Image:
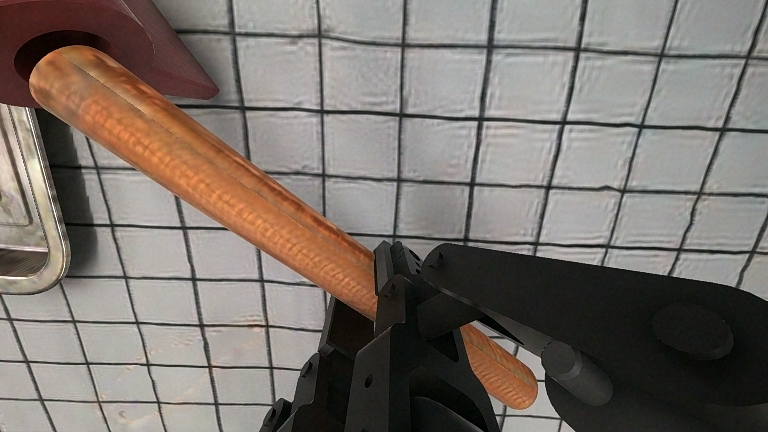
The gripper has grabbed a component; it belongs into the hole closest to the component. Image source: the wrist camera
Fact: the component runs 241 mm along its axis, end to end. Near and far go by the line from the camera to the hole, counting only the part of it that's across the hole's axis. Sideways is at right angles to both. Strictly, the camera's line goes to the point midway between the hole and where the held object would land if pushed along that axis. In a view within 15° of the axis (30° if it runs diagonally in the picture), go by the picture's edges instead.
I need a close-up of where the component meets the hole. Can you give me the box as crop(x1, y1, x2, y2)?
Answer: crop(0, 0, 380, 380)
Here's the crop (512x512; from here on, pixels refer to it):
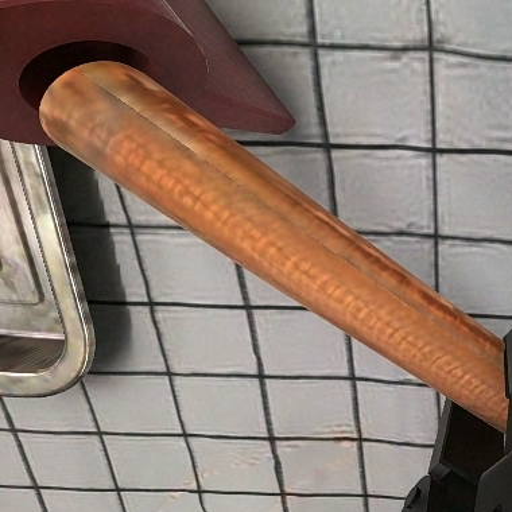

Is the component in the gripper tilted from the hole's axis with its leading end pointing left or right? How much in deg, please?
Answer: 16.7° left

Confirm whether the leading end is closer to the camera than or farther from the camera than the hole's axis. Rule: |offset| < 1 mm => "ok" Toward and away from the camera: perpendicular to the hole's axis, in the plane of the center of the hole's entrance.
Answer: Closer

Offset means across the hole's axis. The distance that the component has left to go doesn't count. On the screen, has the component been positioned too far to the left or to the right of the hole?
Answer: It has been positioned too far to the left.

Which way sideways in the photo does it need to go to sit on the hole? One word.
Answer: right
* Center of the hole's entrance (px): [96, 85]
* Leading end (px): [96, 104]
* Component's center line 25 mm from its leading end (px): [204, 179]
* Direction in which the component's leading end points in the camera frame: [-0.74, -0.60, -0.31]
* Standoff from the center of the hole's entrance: 6 mm
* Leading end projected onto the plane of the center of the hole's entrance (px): [74, 80]
